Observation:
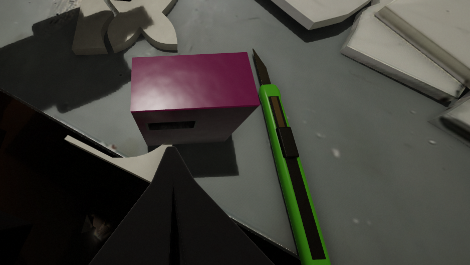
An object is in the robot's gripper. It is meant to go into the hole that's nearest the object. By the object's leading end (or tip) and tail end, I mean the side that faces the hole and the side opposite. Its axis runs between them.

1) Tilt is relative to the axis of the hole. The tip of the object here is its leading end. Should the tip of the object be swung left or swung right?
It should be swung left.
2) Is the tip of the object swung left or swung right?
It's swung right.
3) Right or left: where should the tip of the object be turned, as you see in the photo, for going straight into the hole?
left
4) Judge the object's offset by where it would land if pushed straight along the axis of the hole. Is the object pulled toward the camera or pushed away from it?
pushed
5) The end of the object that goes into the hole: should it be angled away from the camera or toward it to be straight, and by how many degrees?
Toward the camera, 5.5°
